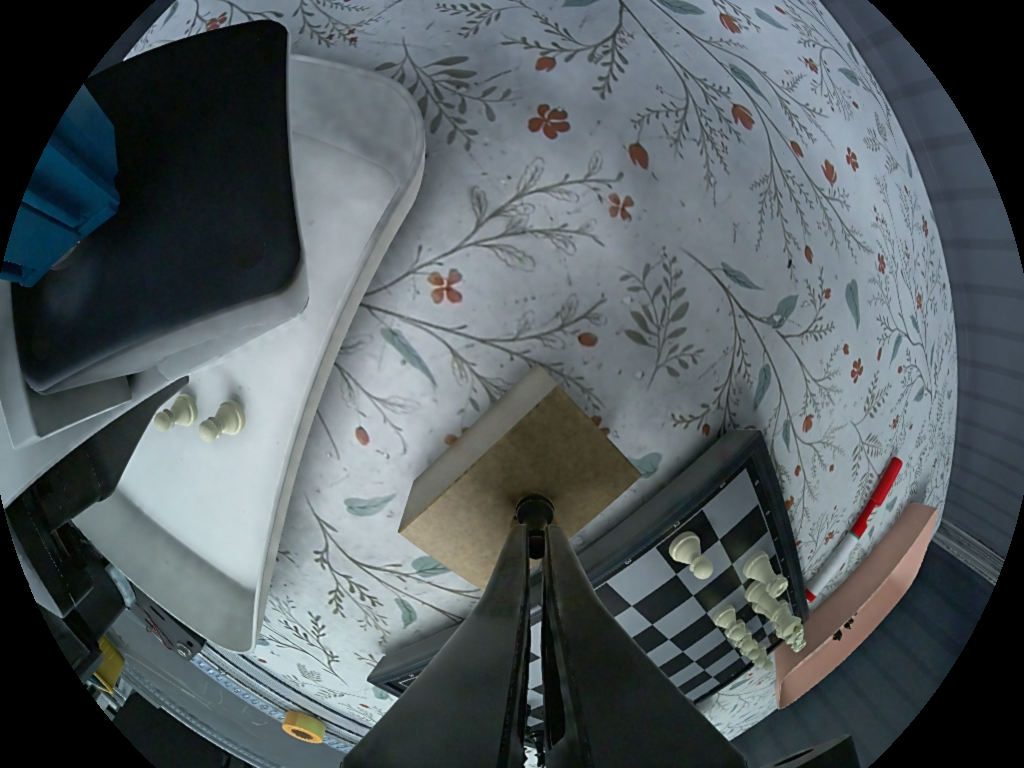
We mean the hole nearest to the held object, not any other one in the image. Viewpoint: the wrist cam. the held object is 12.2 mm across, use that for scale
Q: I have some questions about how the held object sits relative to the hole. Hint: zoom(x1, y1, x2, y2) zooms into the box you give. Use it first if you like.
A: zoom(480, 440, 610, 570)
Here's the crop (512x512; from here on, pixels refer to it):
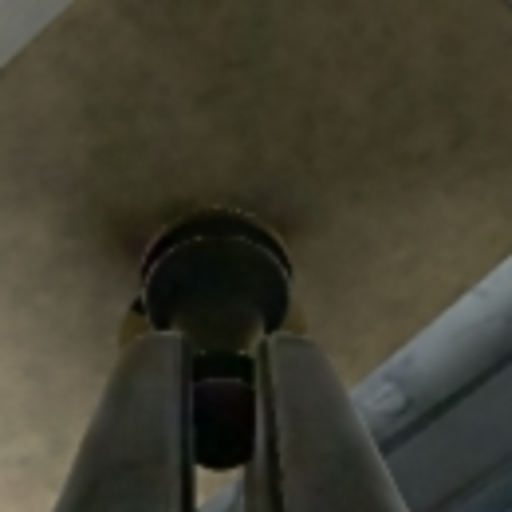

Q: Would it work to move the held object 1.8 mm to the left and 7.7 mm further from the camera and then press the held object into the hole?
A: Not yet. Swing the held object's back end 7° to the right and 3° further from the camera, pivoting on its leading end. Then make that move, and slide it straight in.

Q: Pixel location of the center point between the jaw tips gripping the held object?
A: (219, 387)

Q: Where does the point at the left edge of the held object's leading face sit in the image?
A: (143, 283)

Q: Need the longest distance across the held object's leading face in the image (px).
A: 150 px

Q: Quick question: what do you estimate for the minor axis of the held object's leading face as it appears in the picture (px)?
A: 124 px

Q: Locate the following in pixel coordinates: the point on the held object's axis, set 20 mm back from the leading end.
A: (220, 419)

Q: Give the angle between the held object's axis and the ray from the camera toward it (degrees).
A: 32°

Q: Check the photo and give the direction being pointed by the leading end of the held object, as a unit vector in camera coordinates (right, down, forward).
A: [0.04, -0.22, 0.98]

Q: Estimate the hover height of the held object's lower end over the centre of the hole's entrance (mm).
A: 0.8 mm

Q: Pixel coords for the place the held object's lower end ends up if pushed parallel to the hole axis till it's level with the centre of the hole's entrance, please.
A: (214, 263)

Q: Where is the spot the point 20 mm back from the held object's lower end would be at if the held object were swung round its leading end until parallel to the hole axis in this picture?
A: (259, 420)
